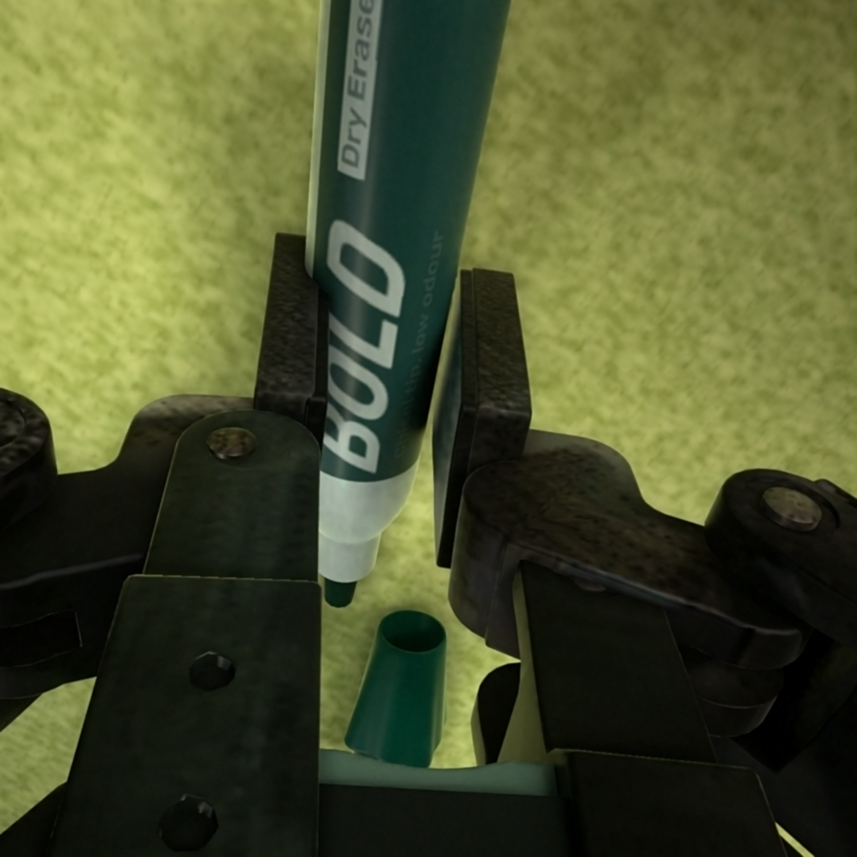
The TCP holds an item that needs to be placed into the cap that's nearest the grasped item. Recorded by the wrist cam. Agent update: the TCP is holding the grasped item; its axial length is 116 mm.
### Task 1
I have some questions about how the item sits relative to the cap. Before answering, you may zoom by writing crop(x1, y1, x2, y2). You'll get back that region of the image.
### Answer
crop(120, 390, 510, 780)
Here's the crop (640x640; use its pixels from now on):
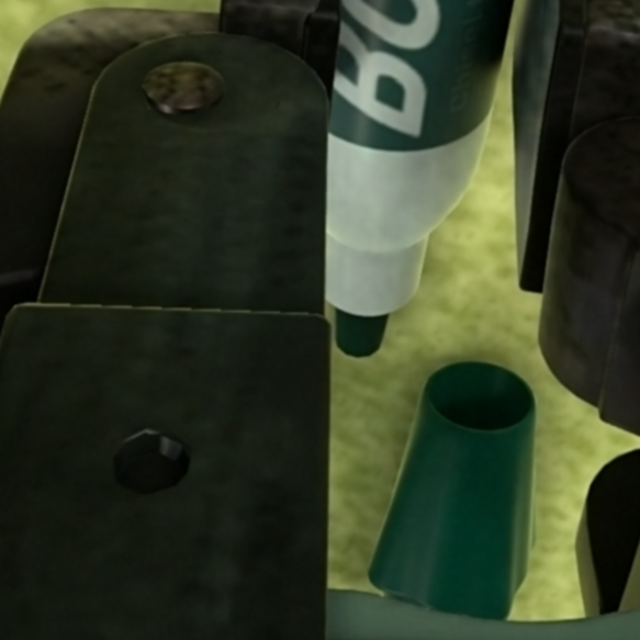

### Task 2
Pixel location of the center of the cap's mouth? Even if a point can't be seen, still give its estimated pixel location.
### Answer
(480, 395)

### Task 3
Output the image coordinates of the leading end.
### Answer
(357, 350)

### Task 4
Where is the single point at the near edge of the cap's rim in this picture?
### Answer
(477, 429)

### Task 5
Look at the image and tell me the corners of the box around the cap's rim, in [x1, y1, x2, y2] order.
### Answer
[429, 363, 530, 430]

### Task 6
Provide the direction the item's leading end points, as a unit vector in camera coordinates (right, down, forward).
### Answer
[-0.15, 0.74, 0.66]

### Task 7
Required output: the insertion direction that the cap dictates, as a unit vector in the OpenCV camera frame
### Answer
[-0.14, 0.90, 0.42]

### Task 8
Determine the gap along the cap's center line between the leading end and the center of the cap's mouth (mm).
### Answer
8.0 mm

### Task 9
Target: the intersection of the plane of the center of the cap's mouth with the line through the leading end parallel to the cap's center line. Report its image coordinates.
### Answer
(349, 413)

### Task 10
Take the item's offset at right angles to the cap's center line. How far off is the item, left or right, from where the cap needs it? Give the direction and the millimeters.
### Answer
13.2 mm left

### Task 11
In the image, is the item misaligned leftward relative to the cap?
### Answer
Yes

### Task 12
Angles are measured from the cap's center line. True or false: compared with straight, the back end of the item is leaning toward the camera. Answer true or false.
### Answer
true

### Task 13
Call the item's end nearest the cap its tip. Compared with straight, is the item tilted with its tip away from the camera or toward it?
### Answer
It's tilted with its tip away from the camera.

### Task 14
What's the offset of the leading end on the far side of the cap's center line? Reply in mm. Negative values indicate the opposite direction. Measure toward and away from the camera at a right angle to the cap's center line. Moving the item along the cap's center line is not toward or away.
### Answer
-5.7

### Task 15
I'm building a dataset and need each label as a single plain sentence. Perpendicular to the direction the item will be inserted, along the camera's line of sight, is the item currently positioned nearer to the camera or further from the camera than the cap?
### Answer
It is positioned nearer to the camera.
